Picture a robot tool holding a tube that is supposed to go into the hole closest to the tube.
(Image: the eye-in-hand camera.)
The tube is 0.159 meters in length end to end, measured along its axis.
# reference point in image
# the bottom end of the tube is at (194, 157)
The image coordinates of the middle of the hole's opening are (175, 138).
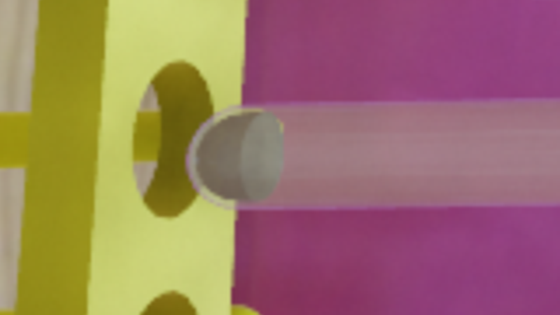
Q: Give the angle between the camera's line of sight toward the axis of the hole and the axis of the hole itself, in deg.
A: 62°

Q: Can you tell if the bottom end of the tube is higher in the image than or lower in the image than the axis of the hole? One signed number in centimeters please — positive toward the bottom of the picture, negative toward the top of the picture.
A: +0.27

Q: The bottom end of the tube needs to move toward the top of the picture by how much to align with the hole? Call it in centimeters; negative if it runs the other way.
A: +0.27

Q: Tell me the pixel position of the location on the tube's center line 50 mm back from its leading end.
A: (538, 151)

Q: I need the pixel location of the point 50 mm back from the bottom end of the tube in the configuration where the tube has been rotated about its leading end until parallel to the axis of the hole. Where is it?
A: (541, 147)

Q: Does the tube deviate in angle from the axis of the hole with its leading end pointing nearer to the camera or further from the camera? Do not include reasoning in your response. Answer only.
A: further

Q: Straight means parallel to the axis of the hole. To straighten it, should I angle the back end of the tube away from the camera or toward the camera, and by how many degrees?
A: Away from the camera, 2 degrees

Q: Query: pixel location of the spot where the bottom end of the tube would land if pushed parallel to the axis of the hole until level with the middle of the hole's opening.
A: (180, 158)

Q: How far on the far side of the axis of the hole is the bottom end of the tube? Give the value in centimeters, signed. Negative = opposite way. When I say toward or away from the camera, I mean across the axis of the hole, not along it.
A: +0.16

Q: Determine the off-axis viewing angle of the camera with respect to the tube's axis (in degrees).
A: 61°
